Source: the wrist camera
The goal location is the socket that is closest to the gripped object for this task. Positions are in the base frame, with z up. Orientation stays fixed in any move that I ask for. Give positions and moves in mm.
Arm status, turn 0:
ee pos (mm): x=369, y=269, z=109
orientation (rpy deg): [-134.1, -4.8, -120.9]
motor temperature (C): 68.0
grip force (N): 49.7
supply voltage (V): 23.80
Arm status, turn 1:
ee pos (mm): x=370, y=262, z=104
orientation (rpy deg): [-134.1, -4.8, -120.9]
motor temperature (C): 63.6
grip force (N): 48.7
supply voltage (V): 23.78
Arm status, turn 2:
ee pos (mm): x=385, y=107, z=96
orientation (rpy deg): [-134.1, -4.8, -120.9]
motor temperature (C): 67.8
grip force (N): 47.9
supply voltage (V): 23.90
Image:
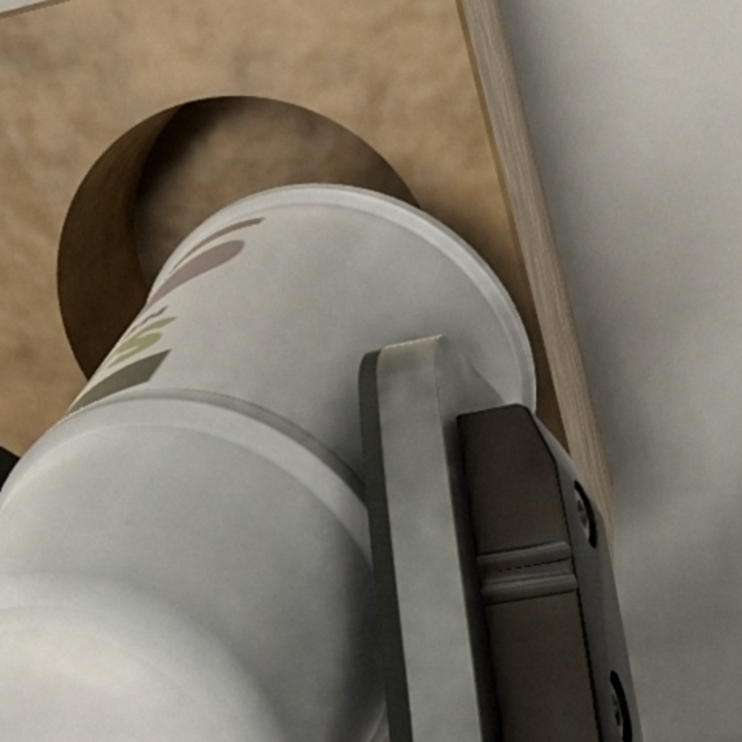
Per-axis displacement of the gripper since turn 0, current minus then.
x=16, y=-162, z=-13
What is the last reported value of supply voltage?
23.90 V
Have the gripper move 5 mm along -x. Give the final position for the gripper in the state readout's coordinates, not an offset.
x=380, y=107, z=96
